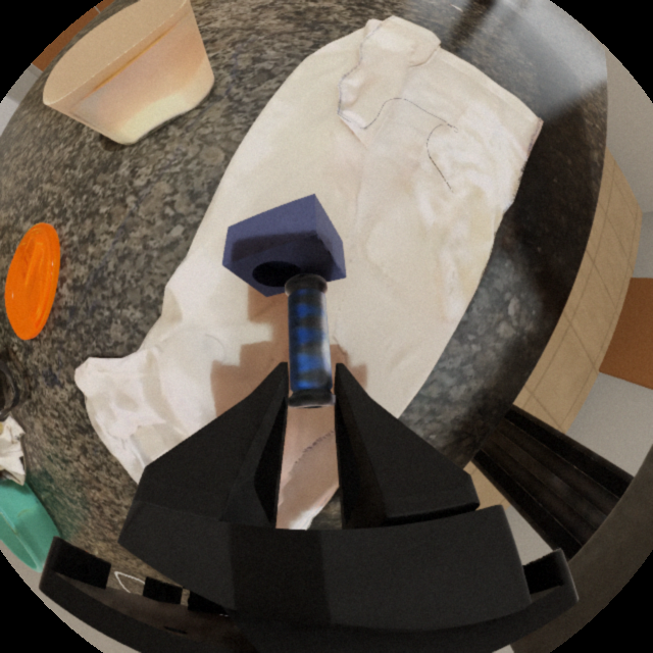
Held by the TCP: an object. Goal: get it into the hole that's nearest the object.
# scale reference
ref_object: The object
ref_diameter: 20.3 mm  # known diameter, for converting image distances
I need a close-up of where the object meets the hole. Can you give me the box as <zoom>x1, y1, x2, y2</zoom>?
<zoom>210, 230, 410, 430</zoom>
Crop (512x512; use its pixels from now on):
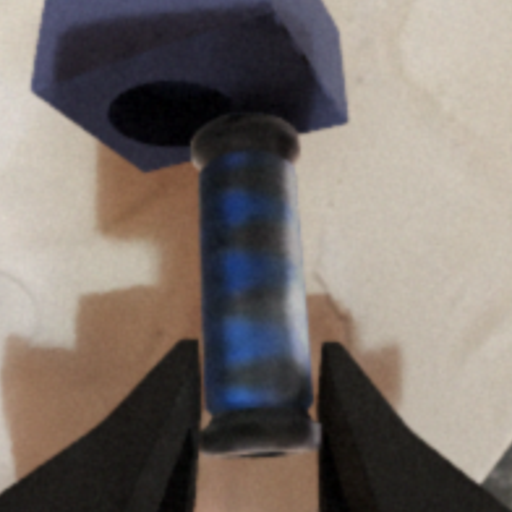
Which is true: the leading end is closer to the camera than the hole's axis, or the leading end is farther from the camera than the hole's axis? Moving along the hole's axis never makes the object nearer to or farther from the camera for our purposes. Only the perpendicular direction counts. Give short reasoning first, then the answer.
Leading end at (245, 138), hole at (172, 116)
Gap along the axis ≈ 2.8 mm
Pushed straight in, it lands at (245, 125)
Its miss has a component of 9.7 px farther from the camera
Scale that way ≈ 2.66 px/mm
Offset = 9.7 / 2.66 = 3.6 mm
=> Farther
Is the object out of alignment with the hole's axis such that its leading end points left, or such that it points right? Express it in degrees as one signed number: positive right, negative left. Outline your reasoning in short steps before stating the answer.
Leading end at (245, 138)
50 mm back along its center line: (259, 404)
If it were straight, that would be at (255, 405)
The difference has a component of 3.6 px right
At about 6.01 px/mm, that's 3.6 / 6.01 = 0.6 mm
Its tail end leans asin(0.6 / 50) = 1° that way, so its leading end points left
=> -1
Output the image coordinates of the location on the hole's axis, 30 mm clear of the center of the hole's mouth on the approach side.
(170, 270)
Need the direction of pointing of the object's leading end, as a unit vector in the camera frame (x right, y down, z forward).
[-0.07, -0.93, 0.35]
